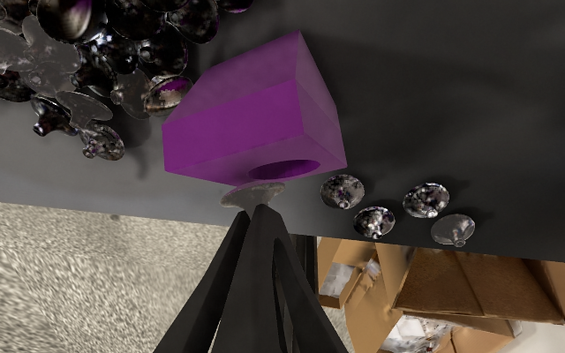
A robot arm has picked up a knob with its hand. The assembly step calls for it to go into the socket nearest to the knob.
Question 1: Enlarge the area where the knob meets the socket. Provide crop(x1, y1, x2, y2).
crop(140, 40, 380, 280)
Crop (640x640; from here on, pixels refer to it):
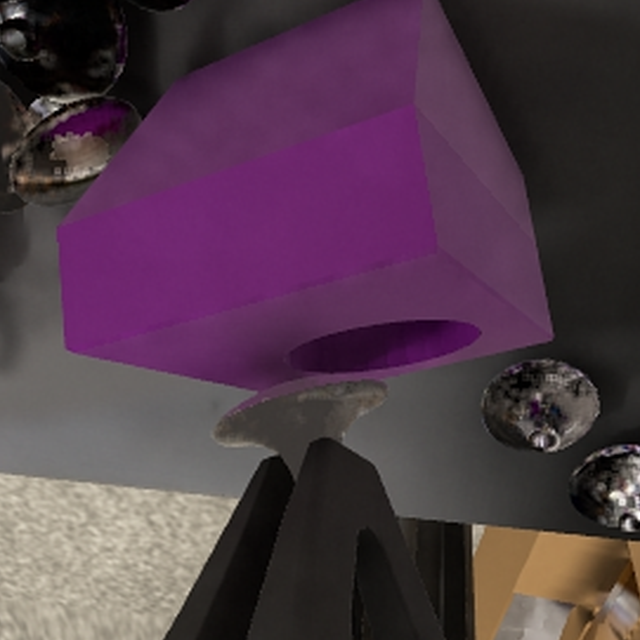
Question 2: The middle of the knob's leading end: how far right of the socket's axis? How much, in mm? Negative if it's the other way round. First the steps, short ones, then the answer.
Leading end at [295, 384], socket at [382, 348]
Gap along the axis ≈ 4.4 mm
Pushed straight in, it lands at [291, 359]
Its miss has a component of 91.6 px left
Scale that way ≈ 5.86 px/mm
Offset = 91.6 / 5.86 = 15.6 mm
Answer: -15.6
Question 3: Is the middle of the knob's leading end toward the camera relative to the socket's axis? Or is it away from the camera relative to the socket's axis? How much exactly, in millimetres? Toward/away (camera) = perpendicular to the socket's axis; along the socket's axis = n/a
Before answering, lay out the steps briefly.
Leading end at [295, 384], socket at [382, 348]
Gap along the axis ≈ 4.4 mm
Pushed straight in, it lands at [291, 359]
Its miss has a component of 1.8 px toward the camera
Scale that way ≈ 1.33 px/mm
Offset = 1.8 / 1.33 = 1.4 mm
Answer: 1.4 mm toward
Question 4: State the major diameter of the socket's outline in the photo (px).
198
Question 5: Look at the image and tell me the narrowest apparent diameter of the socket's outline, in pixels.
45
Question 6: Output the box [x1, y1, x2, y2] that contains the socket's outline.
[284, 319, 480, 372]
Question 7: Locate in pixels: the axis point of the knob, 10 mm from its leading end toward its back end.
[309, 441]
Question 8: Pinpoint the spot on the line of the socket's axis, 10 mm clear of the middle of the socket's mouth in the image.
[391, 405]
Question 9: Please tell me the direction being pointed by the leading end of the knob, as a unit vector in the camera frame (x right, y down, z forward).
[-0.27, -0.94, 0.22]
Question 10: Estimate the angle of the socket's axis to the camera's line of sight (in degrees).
77
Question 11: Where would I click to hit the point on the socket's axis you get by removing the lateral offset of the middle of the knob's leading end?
[386, 373]
